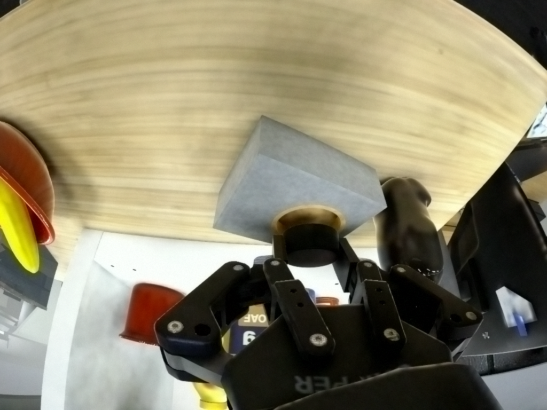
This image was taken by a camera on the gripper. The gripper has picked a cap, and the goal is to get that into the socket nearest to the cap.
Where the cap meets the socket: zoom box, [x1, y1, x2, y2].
[250, 180, 370, 300]
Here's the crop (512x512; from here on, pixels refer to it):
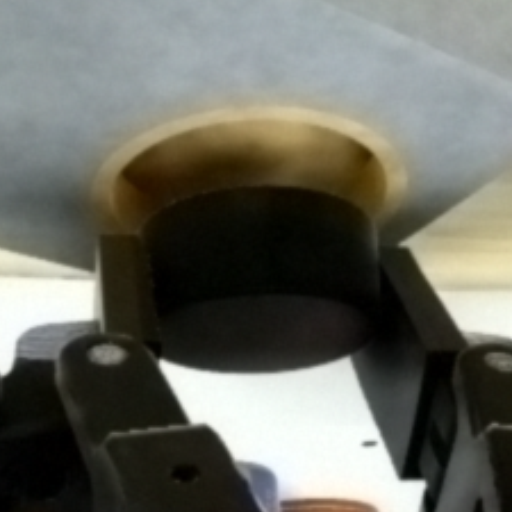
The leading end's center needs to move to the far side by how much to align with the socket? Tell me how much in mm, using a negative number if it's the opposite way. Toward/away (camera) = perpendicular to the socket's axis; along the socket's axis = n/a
-6.3
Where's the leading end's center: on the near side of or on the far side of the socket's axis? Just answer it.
Far side
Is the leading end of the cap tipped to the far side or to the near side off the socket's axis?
Near side
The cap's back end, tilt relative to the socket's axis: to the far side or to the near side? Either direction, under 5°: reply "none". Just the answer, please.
none
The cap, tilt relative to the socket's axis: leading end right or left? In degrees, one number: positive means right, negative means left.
1
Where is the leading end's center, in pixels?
(255, 241)
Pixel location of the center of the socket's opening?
(249, 199)
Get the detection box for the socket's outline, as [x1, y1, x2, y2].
[110, 119, 387, 264]
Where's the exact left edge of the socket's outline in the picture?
(111, 209)
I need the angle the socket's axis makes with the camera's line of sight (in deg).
59°
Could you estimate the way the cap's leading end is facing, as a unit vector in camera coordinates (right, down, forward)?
[0.03, -0.84, 0.54]
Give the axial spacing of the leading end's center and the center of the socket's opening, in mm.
4.1 mm
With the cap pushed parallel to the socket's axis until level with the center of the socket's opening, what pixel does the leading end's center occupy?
(254, 219)
